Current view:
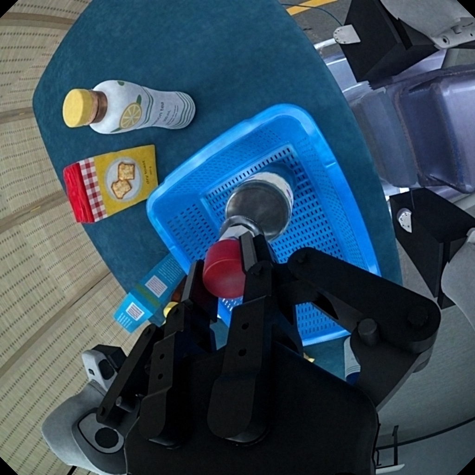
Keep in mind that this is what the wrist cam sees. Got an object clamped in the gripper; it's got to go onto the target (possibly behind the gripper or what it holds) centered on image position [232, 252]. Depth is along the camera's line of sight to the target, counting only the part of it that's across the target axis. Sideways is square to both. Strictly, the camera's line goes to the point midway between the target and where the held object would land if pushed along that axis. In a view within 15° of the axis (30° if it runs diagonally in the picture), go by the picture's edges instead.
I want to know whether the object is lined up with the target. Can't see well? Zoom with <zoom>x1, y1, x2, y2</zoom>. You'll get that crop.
<zoom>190, 220, 290, 320</zoom>
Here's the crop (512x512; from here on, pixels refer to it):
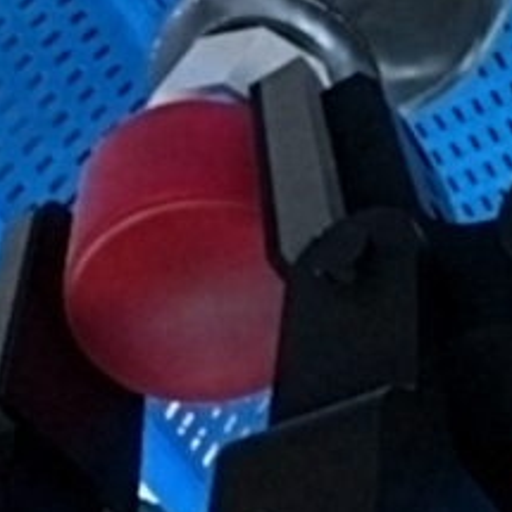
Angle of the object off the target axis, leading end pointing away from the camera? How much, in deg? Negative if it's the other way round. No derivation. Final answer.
9
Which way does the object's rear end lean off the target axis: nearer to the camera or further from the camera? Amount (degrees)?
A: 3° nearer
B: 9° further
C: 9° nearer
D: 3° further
C
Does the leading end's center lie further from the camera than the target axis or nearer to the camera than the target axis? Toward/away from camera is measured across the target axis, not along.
further
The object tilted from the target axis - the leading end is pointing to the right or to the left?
left
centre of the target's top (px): (216, 169)
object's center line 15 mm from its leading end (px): (200, 278)
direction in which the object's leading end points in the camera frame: [-0.04, -0.45, 0.89]
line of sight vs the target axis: 35°
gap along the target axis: 5.2 mm
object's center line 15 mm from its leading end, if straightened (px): (156, 275)
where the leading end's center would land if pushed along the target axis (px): (212, 185)
